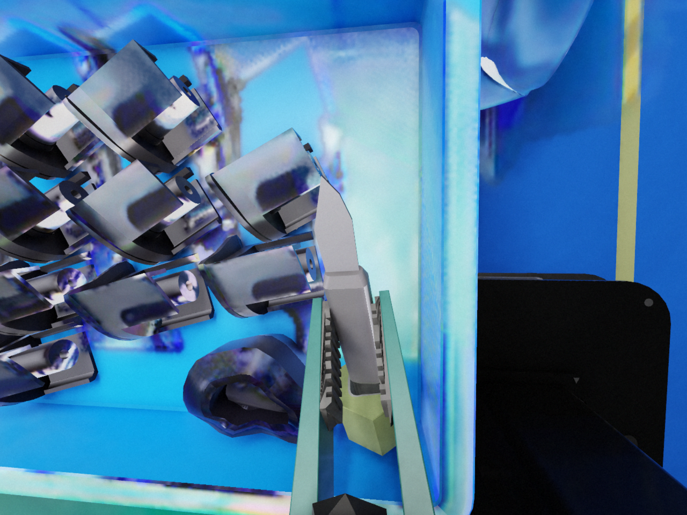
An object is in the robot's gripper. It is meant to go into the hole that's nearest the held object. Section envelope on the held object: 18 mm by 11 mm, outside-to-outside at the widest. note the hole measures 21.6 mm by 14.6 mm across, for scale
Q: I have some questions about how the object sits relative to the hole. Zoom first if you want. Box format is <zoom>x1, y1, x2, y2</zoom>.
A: <zoom>320, 280, 470, 430</zoom>
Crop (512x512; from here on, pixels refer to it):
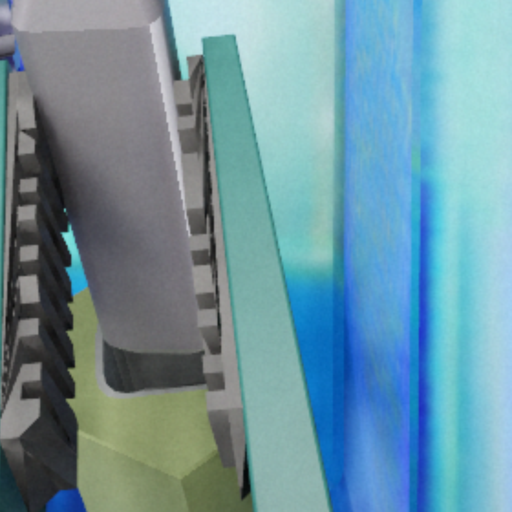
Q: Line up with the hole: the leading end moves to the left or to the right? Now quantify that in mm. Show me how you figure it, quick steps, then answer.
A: Leading end at [164, 329], hole at [170, 345]
Gap along the axis ≈ 3.8 mm
Pushed straight in, it lands at [168, 344]
Its miss has a component of 1.9 px to the left
Scale that way ≈ 6.36 px/mm
Offset = 1.9 / 6.36 = 0.3 mm
=> Right, 0.3 mm
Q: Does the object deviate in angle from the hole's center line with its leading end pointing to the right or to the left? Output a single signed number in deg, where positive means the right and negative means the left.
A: -1
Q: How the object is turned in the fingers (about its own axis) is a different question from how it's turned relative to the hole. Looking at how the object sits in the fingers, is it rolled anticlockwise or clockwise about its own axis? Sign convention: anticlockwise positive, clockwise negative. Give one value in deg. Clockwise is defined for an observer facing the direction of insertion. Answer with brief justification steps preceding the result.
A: Across its leading end, its midline runs from [115, 328] to [214, 330]
Square in the fingers, that would run from [115, 333] to [214, 325]
So it's rolled about 6° clockwise
=> -6
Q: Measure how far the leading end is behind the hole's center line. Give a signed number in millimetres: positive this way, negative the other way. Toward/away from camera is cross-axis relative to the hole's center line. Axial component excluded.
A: 0.4
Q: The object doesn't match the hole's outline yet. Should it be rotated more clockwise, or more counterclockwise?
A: It should be rotated more counterclockwise.
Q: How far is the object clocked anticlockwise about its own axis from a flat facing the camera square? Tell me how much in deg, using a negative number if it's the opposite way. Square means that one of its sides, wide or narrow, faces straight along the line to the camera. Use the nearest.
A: -15
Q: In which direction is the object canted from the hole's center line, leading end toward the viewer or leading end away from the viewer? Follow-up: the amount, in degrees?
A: Away, 5 deg
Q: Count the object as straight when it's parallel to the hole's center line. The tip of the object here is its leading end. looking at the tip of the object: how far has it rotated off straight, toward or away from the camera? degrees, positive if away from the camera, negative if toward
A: +5°
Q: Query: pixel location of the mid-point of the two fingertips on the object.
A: [117, 103]
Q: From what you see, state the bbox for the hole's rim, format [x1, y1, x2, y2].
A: [102, 298, 244, 395]
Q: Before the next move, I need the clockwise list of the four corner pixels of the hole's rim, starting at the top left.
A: [102, 314], [234, 298], [244, 379], [103, 395]
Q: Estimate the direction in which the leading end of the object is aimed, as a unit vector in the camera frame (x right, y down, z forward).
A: [0.17, 0.77, 0.62]
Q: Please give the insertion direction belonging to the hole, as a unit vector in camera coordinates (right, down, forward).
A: [0.20, 0.82, 0.54]
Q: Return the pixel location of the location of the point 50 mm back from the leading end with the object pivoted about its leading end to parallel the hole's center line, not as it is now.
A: [104, 94]
